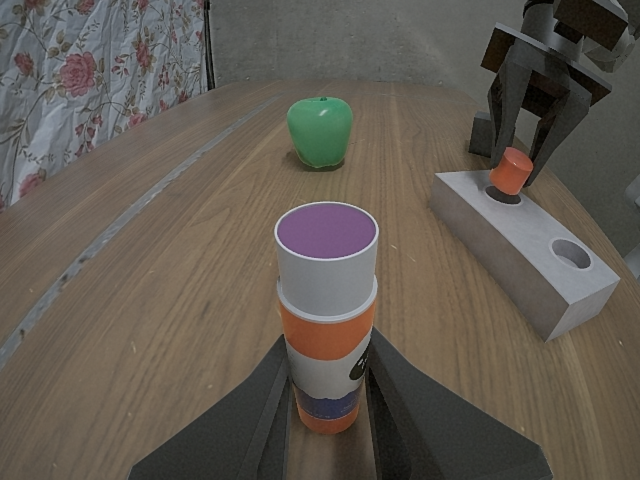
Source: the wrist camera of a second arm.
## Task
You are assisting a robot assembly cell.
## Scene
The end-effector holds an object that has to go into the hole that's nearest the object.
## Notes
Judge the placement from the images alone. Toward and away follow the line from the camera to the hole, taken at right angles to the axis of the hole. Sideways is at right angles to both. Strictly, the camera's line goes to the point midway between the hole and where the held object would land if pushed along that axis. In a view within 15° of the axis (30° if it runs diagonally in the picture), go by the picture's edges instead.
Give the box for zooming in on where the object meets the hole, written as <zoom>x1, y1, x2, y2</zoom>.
<zoom>440, 120, 540, 220</zoom>
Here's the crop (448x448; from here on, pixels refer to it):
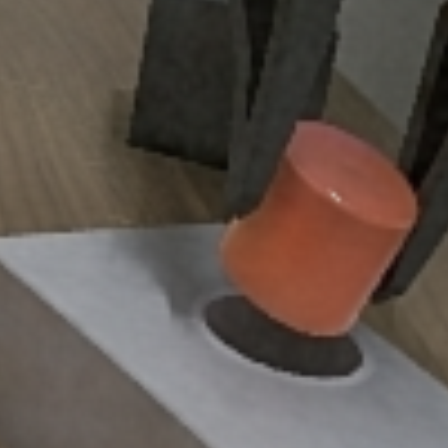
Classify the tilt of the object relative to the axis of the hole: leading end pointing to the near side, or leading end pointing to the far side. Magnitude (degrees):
9 deg to the far side
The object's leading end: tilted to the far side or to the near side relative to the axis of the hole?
far side
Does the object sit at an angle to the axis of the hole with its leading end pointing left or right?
left
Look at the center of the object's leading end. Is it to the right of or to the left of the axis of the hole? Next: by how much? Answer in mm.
1.8 mm left
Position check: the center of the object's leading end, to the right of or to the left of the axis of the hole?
left
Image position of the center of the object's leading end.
(287, 280)
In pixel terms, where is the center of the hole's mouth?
(283, 334)
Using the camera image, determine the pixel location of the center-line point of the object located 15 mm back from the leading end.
(326, 216)
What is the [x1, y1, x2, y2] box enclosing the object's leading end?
[220, 227, 352, 337]
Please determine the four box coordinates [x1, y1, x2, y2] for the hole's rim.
[203, 294, 362, 378]
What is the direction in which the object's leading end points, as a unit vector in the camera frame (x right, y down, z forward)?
[-0.10, 0.61, 0.78]
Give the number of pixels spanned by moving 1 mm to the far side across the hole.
2.2
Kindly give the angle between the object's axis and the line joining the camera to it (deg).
61
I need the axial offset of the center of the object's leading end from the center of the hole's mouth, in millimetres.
10.0
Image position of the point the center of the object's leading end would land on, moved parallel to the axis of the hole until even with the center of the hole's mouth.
(273, 331)
